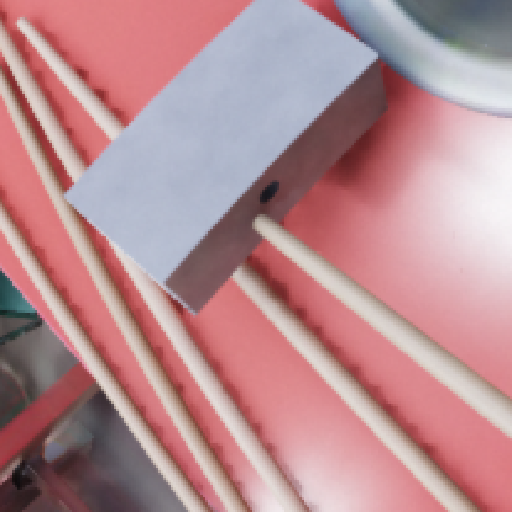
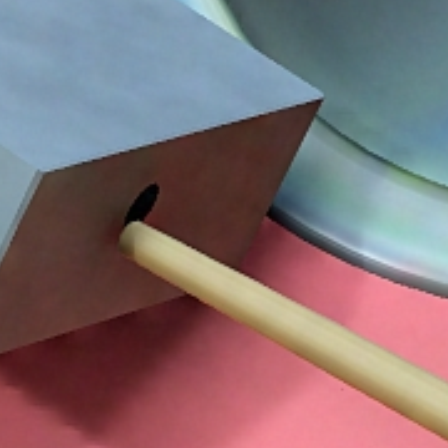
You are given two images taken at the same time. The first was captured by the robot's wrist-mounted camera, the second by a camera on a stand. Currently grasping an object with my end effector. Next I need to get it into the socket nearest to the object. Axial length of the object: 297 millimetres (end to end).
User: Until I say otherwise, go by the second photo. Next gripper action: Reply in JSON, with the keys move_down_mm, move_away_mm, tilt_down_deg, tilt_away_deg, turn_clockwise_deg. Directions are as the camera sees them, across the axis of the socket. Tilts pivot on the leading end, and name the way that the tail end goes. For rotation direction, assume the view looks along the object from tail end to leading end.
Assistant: {"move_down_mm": -3.6, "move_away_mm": 5.6, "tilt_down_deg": 5, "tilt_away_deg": 2, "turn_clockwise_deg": 0}
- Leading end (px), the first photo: [258, 220]
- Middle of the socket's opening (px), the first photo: [269, 192]
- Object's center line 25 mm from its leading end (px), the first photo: [335, 280]
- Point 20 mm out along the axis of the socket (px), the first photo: [331, 241]
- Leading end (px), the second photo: [125, 235]
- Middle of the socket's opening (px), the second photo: [141, 207]
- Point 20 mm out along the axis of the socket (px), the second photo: [281, 300]
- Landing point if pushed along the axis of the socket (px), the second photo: [110, 224]
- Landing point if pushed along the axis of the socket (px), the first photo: [251, 214]
